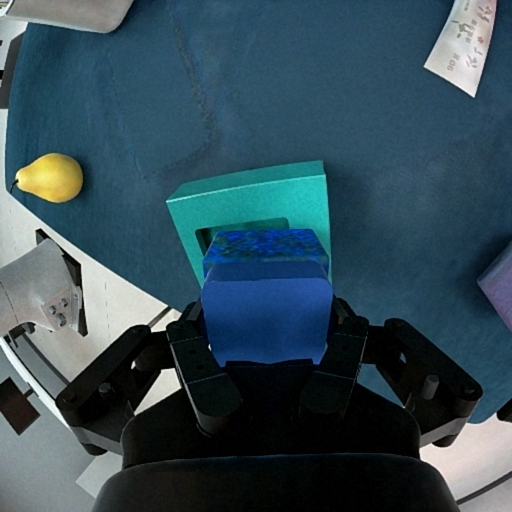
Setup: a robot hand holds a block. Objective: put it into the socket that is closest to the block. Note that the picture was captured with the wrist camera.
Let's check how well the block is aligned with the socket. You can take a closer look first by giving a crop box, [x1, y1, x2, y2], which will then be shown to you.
[140, 150, 370, 380]
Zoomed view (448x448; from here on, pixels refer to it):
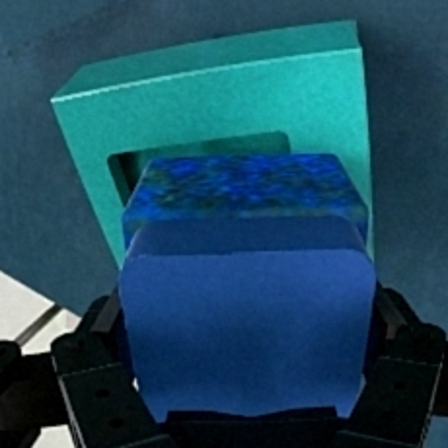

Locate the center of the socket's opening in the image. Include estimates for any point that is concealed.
(212, 218)

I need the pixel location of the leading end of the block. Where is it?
(245, 241)

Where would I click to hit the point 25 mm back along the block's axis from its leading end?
(246, 279)

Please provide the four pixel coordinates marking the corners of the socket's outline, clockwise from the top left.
(104, 155), (287, 129), (308, 274), (155, 286)

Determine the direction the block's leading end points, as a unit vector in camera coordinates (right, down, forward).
[0.02, -0.41, 0.91]

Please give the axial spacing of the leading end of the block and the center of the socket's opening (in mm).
11.3

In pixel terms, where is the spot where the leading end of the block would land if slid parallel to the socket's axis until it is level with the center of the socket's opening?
(247, 222)

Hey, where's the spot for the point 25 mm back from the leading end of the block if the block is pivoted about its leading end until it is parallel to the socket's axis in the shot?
(239, 292)

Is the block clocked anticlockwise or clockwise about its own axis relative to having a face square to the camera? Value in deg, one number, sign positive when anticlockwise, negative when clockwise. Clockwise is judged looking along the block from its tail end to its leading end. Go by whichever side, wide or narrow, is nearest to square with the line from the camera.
-1

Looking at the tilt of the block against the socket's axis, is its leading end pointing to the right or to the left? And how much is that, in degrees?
3° left

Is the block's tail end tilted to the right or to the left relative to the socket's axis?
Right

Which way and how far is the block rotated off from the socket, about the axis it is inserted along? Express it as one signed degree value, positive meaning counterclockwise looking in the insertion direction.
-9°

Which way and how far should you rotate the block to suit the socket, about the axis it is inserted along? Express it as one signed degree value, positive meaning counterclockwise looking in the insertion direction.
+9°

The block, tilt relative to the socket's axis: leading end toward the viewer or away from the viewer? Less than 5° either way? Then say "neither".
Away

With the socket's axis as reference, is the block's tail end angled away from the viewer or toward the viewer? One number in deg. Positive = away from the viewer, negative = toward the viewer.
-12

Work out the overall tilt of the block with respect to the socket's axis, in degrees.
13
